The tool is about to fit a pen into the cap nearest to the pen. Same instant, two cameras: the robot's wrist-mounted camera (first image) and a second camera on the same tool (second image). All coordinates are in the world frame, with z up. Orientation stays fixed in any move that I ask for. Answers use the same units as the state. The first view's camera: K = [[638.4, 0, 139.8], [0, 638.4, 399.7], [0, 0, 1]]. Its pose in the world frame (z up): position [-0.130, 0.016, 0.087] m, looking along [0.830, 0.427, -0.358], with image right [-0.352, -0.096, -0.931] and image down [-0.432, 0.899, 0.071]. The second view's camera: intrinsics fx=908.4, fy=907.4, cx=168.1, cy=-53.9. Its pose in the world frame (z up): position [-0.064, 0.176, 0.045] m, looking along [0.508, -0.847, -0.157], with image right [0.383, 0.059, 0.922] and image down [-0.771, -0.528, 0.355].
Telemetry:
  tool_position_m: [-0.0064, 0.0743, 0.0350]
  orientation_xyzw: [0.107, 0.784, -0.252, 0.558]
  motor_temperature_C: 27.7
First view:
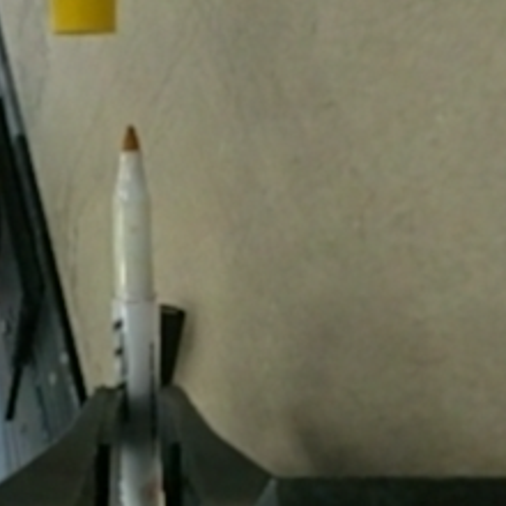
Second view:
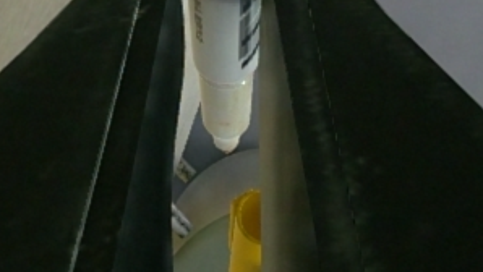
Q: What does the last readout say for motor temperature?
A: 27.7 C
